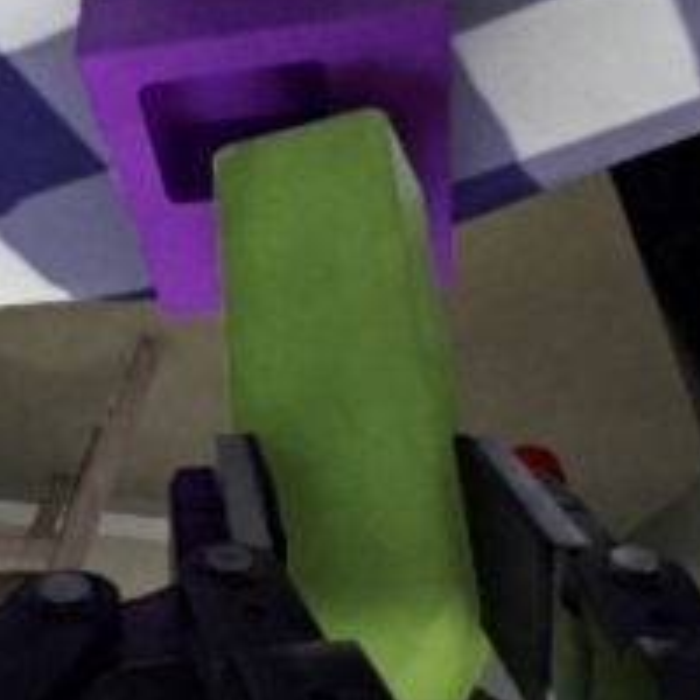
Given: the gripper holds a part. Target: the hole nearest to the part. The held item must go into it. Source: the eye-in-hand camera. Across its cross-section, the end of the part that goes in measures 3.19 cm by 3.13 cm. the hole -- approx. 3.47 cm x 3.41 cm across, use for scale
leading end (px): (317, 163)
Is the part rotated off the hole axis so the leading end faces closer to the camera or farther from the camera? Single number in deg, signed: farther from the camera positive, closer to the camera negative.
-11.4
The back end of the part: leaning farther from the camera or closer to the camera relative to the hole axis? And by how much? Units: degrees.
farther, 11.4 deg
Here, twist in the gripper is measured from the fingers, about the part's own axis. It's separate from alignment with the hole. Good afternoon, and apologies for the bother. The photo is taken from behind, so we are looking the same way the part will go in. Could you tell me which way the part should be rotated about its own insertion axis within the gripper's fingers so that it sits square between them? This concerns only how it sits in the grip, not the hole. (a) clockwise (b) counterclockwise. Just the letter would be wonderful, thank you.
a
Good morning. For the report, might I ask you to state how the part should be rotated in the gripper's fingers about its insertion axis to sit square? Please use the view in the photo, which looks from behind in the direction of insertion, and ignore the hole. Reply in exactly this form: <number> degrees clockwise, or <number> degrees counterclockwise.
25.8 degrees clockwise
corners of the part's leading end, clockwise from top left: (210, 144), (378, 99), (418, 181), (267, 217)
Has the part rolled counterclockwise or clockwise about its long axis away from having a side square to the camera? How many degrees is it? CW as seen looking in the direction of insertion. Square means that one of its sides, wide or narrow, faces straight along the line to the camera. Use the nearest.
counterclockwise, 13.7 deg
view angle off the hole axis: 45.5 deg
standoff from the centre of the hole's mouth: 7 mm
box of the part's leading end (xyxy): [210, 99, 418, 217]
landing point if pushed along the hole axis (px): (314, 138)
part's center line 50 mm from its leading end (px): (350, 425)
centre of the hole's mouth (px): (241, 137)
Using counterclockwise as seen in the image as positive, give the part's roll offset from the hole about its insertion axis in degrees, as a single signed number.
13.1
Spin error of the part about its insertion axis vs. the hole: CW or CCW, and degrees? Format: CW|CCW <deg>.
CCW 13.1
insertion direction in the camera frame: [0.03, -0.74, 0.68]
